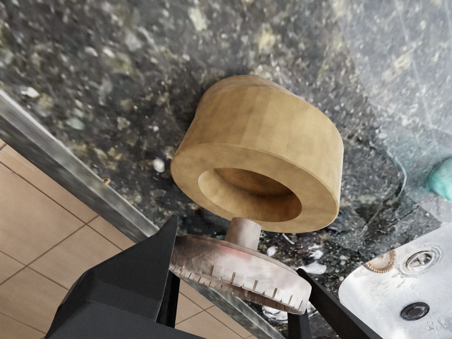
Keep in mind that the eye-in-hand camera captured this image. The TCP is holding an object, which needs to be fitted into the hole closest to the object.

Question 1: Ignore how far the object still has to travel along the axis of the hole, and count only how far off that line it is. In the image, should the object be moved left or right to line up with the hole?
Left
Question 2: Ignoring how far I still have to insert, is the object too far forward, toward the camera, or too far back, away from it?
It's too far forward.
